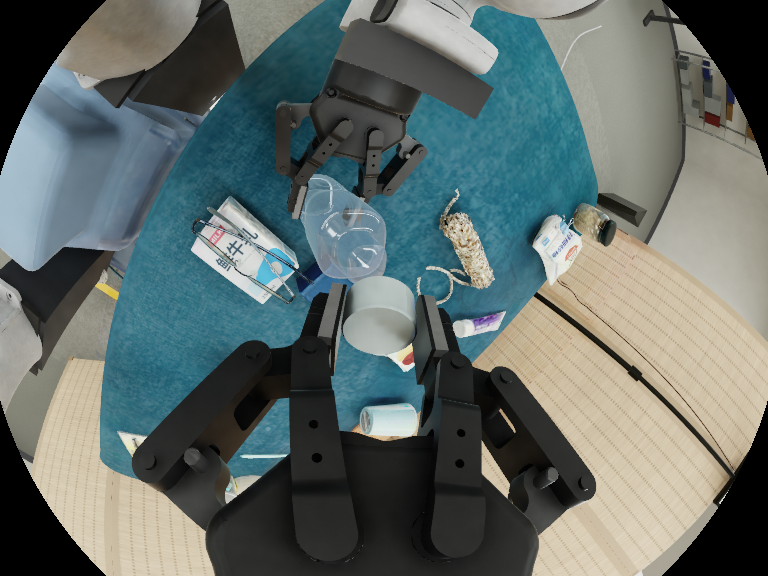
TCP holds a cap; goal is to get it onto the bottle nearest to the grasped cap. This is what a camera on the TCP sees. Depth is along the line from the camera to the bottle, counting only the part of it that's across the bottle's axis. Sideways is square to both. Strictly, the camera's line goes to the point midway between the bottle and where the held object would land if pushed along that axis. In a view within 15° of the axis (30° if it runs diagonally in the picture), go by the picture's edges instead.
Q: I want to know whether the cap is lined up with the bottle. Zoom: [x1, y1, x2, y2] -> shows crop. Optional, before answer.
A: [250, 210, 420, 380]
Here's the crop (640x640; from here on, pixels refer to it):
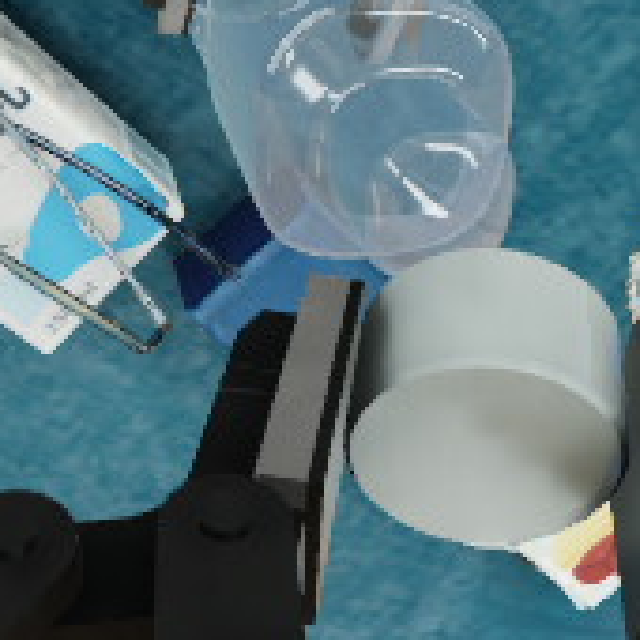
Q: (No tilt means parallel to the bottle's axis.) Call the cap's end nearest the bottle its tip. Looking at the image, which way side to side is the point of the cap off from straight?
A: Right
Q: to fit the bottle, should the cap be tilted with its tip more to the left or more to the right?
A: left
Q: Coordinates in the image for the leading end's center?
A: [490, 353]
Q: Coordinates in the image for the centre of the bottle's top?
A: [440, 206]
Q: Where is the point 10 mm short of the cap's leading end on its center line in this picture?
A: [487, 411]
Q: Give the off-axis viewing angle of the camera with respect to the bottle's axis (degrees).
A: 34°
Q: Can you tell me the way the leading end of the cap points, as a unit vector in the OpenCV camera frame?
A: [0.02, -0.67, 0.75]
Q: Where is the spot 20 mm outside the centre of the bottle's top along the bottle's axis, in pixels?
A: [488, 268]
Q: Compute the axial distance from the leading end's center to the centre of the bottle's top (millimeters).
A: 38 mm
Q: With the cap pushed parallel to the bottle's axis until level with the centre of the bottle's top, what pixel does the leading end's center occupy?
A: [397, 218]
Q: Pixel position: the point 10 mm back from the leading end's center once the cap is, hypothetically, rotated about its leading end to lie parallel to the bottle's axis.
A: [522, 399]
